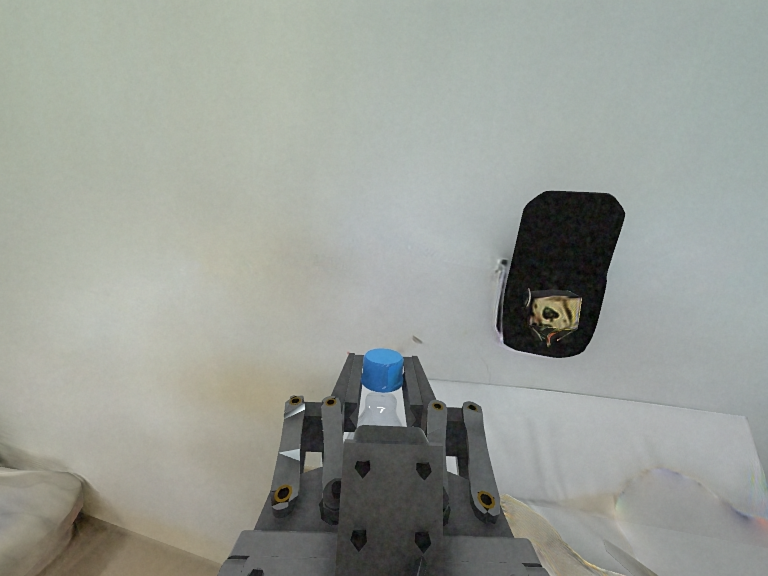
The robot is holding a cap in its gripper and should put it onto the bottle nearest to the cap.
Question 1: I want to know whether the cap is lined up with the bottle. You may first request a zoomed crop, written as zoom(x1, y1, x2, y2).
zoom(330, 340, 440, 450)
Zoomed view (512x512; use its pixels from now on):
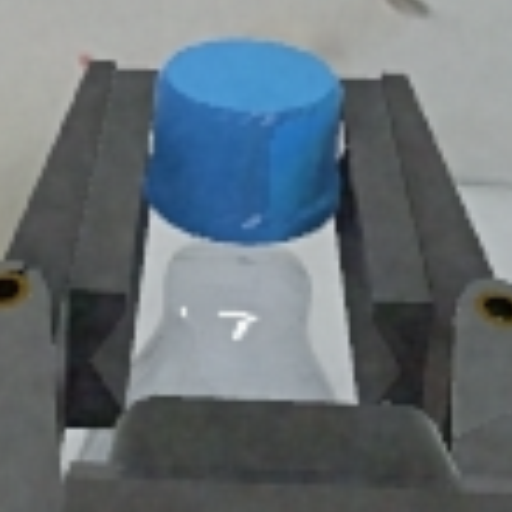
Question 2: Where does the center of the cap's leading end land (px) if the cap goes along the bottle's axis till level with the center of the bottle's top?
[234, 293]
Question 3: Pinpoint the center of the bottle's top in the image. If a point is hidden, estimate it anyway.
[238, 281]
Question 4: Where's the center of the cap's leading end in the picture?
[242, 189]
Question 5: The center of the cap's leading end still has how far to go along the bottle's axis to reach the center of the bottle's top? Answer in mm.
20.9 mm
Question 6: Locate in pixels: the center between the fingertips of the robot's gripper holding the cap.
[245, 129]
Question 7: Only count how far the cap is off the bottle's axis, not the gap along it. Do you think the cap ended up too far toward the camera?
Yes
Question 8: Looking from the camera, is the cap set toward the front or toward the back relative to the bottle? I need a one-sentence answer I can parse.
It is set toward the front.
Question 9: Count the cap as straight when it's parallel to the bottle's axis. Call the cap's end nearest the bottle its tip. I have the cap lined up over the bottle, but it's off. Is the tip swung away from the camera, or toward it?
Toward the camera.
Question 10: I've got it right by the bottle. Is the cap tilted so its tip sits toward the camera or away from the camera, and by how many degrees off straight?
Tip toward the camera, 7°
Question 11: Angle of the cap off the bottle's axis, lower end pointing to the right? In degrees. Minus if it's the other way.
1
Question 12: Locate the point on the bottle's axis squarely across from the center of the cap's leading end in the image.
[246, 178]
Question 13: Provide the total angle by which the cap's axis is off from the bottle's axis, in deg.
7°
